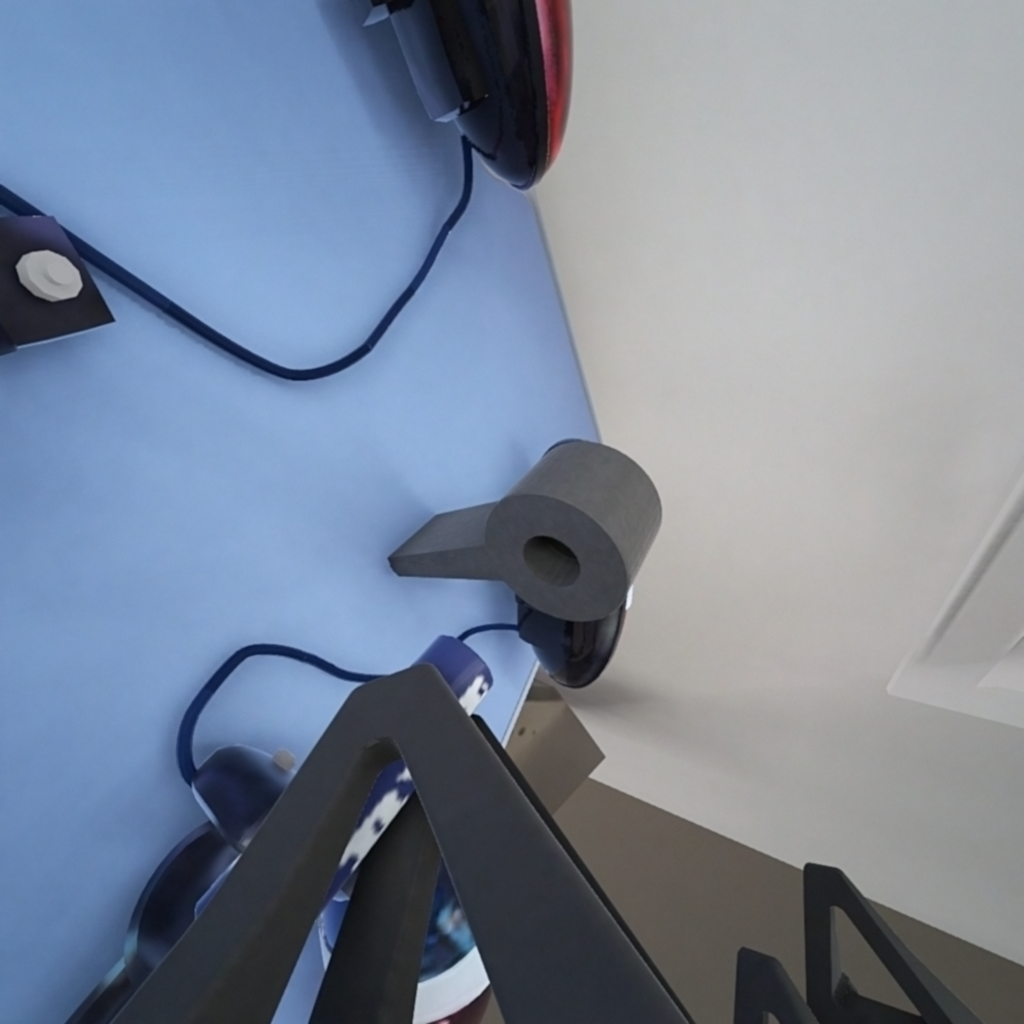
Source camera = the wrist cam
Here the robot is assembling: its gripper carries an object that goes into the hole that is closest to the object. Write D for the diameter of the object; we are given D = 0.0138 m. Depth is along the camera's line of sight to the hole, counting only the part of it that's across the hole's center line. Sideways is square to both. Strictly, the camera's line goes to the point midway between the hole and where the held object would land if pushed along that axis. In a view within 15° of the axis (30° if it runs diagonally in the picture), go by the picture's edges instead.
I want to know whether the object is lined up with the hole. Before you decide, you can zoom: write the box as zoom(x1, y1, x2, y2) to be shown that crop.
zoom(360, 470, 620, 730)
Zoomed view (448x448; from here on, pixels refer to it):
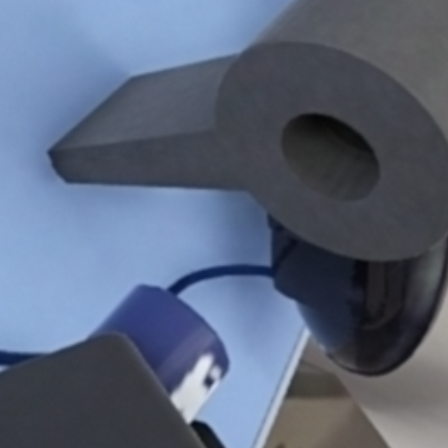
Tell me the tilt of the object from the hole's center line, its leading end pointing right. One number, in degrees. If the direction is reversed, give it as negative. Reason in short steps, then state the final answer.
Leading end at [187, 319]
10 mm back along its center line: [127, 392]
If it were straight, that would be at [133, 390]
The difference has a component of 4.2 px left
At about 9.74 px/mm, that's 4.2 / 9.74 = 0.4 mm
Its back end leans asin(0.4 / 10) = 2° that way, so its leading end points right
So: 2
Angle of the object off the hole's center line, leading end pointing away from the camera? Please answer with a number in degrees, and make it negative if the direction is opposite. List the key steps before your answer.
If it were straight, the object would be seen about 62° from end-on
It's seen about 71° from end-on
Its back end leans 71 - 62 = 9° farther from the camera, so its leading end points closer to the camera
So: -9
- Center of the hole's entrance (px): [329, 158]
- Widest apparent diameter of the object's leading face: 126 px
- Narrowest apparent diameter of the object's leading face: 42 px
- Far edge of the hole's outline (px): [307, 186]
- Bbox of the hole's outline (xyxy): [280, 112, 380, 201]
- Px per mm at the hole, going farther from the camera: 4.9
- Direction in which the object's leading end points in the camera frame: [0.57, -0.59, 0.57]
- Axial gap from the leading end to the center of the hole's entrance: 32.2 mm
